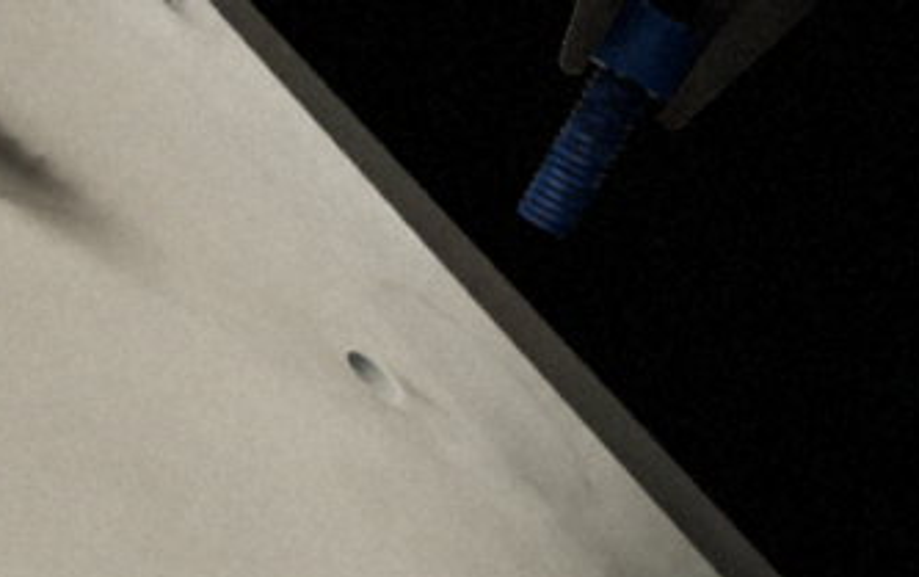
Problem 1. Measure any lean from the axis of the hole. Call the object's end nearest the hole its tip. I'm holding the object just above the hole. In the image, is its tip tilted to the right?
Yes
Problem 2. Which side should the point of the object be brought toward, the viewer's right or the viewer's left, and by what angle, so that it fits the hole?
The viewer's left, 14°
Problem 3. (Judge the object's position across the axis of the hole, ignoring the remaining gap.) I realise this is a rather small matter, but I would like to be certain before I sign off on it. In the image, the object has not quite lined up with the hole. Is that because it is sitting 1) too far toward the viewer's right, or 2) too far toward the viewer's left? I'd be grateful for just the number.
1
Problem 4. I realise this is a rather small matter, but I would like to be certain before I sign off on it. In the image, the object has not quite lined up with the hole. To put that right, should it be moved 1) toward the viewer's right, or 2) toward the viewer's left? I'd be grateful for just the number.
2
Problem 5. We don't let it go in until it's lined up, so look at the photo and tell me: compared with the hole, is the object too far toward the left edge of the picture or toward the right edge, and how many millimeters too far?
Toward the right edge, 3 mm
